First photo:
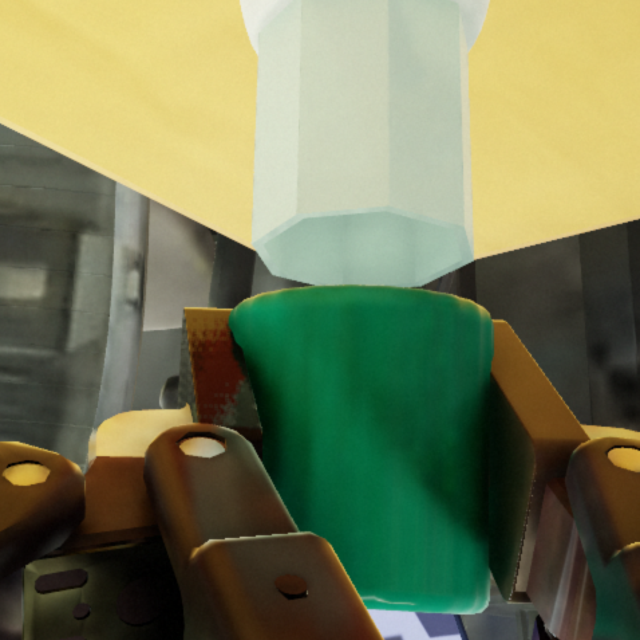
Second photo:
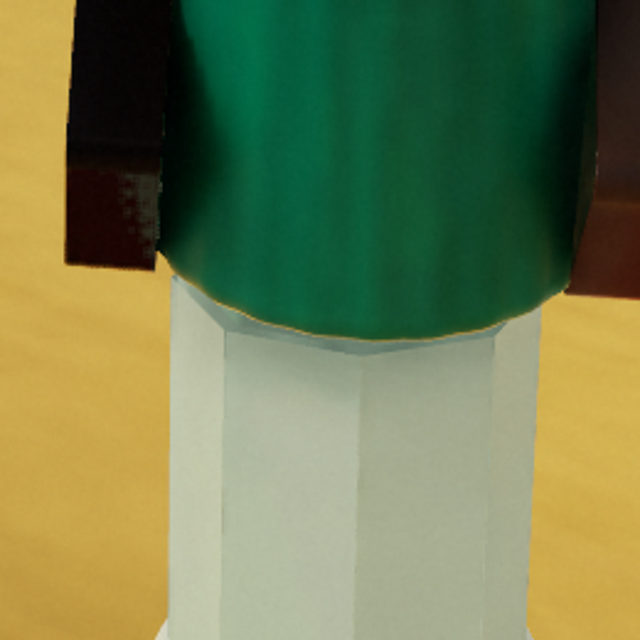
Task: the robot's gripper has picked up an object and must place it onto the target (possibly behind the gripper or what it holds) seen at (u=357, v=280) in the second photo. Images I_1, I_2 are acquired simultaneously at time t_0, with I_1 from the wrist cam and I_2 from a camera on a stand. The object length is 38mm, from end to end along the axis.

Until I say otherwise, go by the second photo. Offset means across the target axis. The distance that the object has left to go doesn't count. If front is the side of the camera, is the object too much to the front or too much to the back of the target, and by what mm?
Too much to the front, 5.6 mm.

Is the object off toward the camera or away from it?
toward

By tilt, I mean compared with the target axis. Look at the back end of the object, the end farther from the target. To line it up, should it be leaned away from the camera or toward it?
Away

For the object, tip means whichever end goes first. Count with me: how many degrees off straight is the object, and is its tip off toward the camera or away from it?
7.5 degrees, away from the camera.

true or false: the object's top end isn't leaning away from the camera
true

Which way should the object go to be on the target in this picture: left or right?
left

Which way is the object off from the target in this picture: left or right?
right
